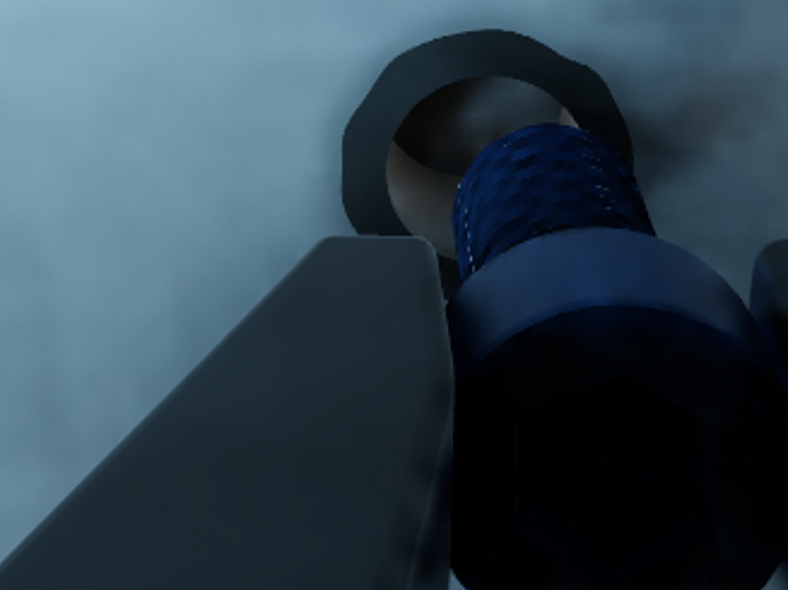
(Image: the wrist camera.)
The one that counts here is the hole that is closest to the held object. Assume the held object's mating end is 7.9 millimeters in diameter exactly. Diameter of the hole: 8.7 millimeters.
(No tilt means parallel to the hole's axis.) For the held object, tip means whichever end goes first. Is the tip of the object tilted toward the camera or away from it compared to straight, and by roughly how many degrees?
Away from the camera, 5°

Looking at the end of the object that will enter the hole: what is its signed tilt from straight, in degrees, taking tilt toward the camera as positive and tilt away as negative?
-5°

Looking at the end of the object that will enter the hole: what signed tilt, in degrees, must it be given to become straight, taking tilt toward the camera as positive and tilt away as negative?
5°

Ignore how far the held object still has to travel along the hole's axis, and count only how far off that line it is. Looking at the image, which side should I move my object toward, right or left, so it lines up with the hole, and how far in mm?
Left, 2 mm

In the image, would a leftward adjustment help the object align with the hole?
Yes

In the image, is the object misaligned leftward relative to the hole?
No
